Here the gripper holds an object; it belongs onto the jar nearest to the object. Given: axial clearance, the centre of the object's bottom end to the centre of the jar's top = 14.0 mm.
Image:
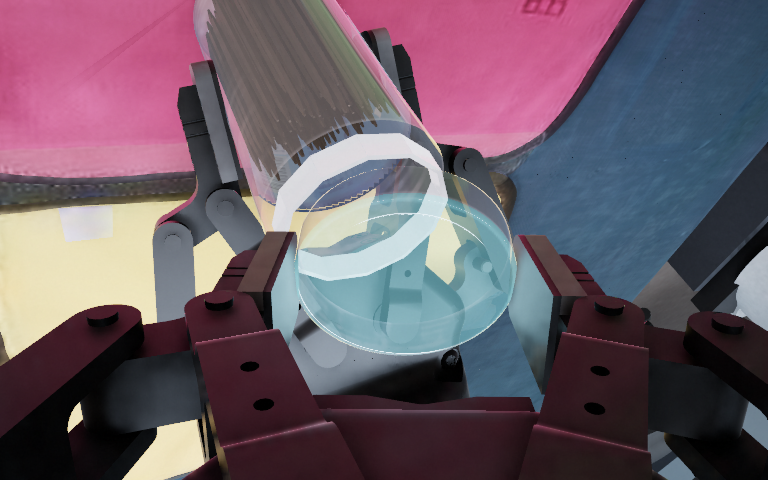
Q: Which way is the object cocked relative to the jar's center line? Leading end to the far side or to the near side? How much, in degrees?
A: far side, 17°

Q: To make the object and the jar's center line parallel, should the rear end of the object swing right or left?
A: right

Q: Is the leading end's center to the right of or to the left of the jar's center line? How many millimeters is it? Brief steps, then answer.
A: Leading end at (404, 253), jar at (367, 222)
Gap along the axis ≈ 14.0 mm
Pushed straight on, it lands at (383, 215)
Its miss has a component of 17.7 px right
Scale that way ≈ 3.69 px/mm
Offset = 17.7 / 3.69 = 4.8 mm
Final answer: right, 4.8 mm
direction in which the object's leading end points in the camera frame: [0.01, -0.65, 0.76]
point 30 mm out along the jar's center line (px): (411, 308)
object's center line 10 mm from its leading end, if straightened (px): (419, 282)
